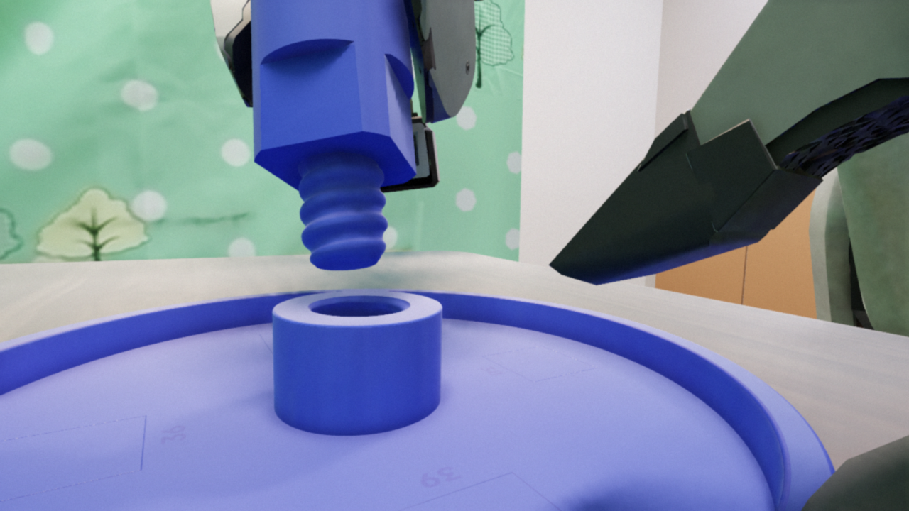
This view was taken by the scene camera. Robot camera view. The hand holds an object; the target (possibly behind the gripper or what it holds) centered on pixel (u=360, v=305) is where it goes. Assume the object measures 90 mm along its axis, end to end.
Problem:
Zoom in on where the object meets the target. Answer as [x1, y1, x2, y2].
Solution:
[130, 0, 600, 470]
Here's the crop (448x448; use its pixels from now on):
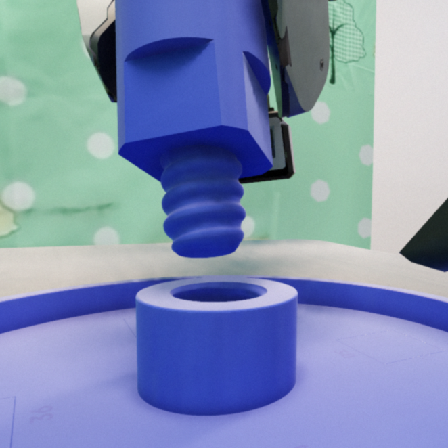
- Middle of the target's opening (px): (219, 291)
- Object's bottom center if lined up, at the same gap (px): (219, 250)
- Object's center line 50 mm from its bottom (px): (196, 83)
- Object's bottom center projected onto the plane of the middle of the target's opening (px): (206, 293)
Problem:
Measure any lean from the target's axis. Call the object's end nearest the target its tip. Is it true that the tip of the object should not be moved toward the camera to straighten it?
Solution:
Yes
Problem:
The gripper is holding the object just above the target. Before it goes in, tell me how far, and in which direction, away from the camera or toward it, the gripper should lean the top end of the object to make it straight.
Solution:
19 degrees, toward the camera
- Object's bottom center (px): (206, 251)
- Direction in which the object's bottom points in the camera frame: [0.11, 0.97, -0.21]
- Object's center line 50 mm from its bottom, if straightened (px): (205, 57)
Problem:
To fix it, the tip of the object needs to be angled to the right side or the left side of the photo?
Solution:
It needs to be angled to the left side.
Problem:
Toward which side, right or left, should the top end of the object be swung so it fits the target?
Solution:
right
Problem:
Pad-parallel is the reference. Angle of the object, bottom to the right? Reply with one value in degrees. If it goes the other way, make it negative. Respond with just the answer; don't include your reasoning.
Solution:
+1
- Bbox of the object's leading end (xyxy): [171, 244, 239, 258]
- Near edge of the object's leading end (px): (205, 244)
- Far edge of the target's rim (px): (219, 282)
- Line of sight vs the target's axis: 78 degrees
